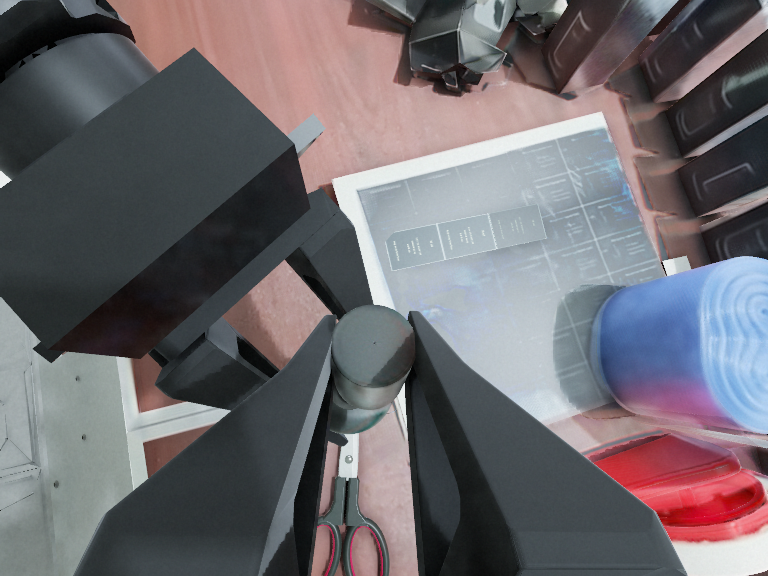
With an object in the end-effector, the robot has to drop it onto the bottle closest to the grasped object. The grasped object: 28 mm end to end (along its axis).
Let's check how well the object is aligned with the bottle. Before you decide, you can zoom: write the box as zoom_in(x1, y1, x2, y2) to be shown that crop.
zoom_in(320, 310, 440, 430)
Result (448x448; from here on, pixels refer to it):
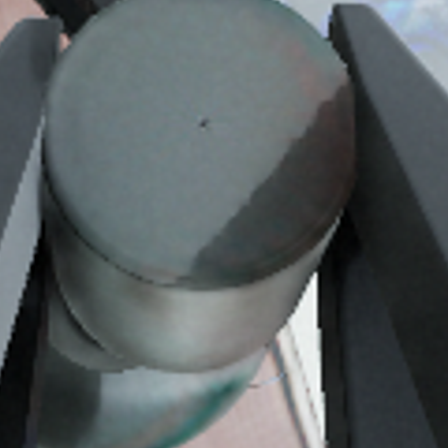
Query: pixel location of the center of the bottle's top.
(116, 296)
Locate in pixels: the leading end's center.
(183, 241)
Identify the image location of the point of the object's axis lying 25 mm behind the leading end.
(199, 140)
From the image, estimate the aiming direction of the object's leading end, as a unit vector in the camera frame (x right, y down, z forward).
[-0.07, 0.45, 0.89]
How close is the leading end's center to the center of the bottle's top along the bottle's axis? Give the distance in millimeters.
Hard to tell from nearly end-on: probably 0 to 13 mm. A look from the side would settle it.
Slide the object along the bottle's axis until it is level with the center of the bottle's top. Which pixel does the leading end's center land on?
(180, 240)
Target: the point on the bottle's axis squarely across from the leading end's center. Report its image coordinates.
(117, 299)
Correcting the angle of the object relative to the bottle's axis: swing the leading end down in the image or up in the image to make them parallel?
up
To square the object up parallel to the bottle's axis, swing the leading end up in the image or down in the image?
up
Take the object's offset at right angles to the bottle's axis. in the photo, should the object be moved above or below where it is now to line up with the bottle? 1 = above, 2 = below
2
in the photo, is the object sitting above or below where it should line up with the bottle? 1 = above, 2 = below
1
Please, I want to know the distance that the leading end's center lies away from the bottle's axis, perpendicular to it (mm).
6.9 mm
